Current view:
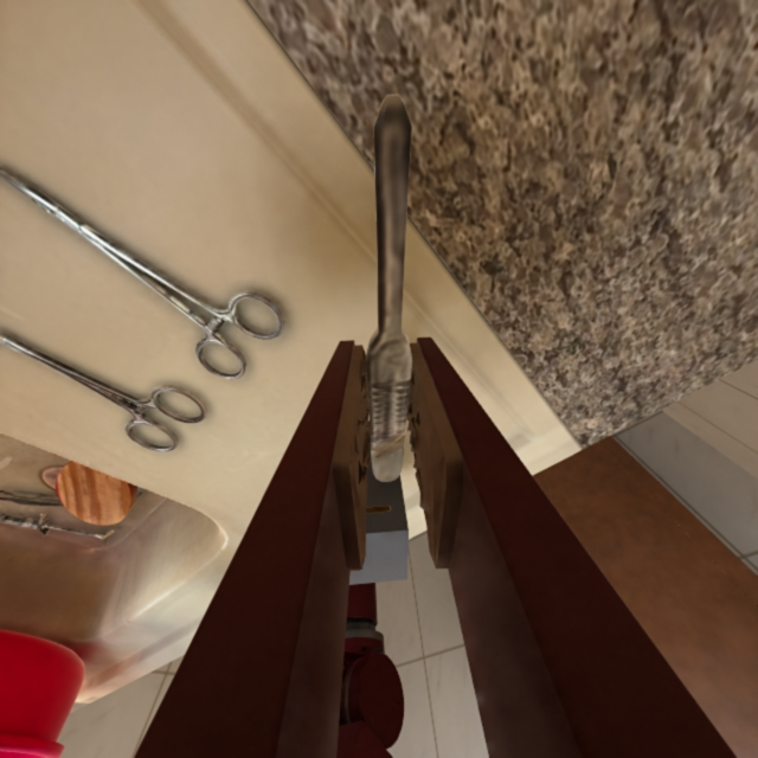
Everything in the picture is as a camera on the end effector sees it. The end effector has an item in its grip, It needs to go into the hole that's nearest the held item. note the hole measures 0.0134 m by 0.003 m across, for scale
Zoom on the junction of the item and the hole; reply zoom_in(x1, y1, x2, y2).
zoom_in(310, 350, 490, 530)
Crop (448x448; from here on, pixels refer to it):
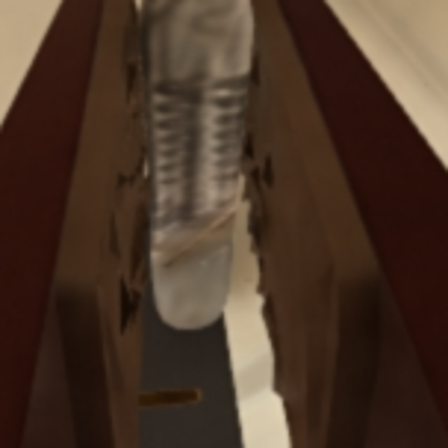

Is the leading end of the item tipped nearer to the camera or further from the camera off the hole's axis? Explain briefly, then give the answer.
If it were straight, the item would be seen about 36° from end-on
It's seen about 14° from end-on
Its back end leans 36 - 14 = 22° nearer to the camera, so its leading end points further from the camera
Answer: Further

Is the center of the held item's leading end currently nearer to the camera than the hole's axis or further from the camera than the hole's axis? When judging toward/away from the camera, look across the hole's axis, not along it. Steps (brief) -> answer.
Leading end at [191, 325], hole at [165, 398]
Gap along the axis ≈ 19.0 mm
Pushed straight in, it lands at [193, 381]
Its miss has a component of 14.0 px further from the camera
Scale that way ≈ 4.5 px/mm
Offset = 14.0 / 4.5 = 3.1 mm
Answer: Further

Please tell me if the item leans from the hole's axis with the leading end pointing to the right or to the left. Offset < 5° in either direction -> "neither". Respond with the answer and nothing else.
neither
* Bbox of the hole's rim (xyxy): [133, 389, 198, 406]
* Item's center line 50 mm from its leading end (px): [193, 233]
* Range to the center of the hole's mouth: 15.8 cm
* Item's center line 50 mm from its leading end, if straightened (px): [181, 123]
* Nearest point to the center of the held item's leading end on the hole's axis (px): [160, 341]
